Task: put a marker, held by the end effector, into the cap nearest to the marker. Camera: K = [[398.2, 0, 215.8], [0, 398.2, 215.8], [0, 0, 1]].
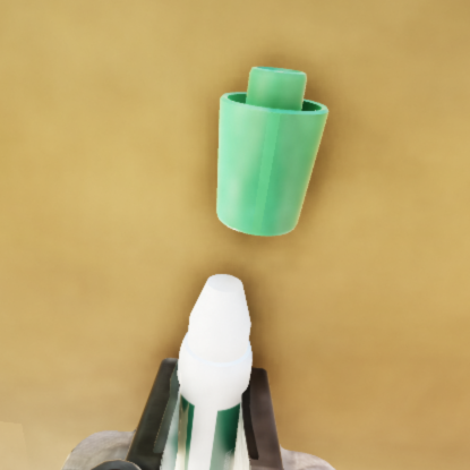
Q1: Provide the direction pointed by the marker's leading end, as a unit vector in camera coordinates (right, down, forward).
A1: [0.10, -0.93, -0.35]
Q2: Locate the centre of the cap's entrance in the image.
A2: (256, 217)
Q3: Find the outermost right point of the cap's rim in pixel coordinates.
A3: (293, 222)
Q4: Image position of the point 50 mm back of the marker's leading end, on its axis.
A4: (204, 444)
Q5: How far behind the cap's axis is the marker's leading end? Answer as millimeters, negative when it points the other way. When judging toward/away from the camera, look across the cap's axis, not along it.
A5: +2.3
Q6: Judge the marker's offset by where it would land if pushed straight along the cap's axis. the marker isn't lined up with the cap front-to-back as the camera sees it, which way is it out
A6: back, away from the camera
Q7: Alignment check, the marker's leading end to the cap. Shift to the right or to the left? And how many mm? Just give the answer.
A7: right, 4.7 mm
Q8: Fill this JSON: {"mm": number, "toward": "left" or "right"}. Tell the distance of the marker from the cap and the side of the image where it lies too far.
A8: {"mm": 4.7, "toward": "left"}
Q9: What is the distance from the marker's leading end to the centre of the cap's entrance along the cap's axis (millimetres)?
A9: 18.0 mm
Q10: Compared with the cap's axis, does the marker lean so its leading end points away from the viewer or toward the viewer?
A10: away
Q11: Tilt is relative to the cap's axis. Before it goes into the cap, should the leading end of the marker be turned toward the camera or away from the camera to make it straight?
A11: toward
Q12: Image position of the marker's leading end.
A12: (225, 282)
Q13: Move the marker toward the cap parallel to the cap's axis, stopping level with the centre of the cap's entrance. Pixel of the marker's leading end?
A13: (234, 210)
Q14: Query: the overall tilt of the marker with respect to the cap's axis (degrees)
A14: 4 degrees
